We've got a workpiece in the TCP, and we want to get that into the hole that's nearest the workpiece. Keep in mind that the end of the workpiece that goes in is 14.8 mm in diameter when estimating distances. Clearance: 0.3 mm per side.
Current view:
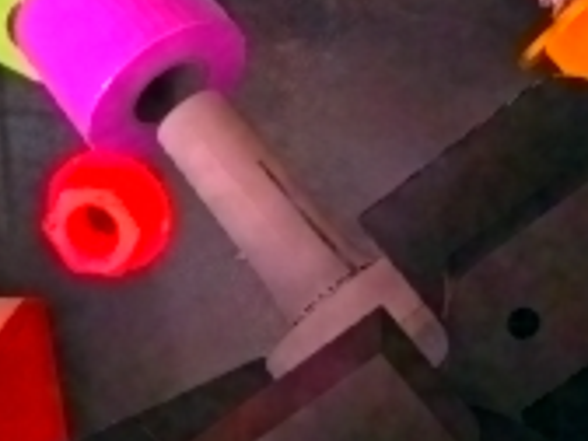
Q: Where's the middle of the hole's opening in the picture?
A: [169, 93]
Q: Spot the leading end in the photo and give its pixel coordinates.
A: [188, 115]
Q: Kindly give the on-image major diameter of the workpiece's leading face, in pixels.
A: 77 px
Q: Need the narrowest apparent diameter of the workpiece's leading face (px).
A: 30 px
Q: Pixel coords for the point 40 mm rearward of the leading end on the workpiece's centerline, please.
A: [323, 283]
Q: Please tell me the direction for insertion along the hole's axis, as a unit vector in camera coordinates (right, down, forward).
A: [-0.59, -0.76, 0.29]
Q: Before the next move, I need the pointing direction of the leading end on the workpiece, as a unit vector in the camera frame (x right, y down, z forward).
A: [-0.61, -0.77, 0.20]
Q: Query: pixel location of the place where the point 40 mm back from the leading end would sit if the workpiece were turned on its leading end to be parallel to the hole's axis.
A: [319, 280]
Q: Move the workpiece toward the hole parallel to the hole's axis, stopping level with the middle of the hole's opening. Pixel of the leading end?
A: [166, 89]
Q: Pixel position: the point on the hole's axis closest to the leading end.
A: [190, 119]
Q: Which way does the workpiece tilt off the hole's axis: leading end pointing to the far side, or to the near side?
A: Near side
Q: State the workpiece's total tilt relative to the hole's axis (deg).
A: 5.2°
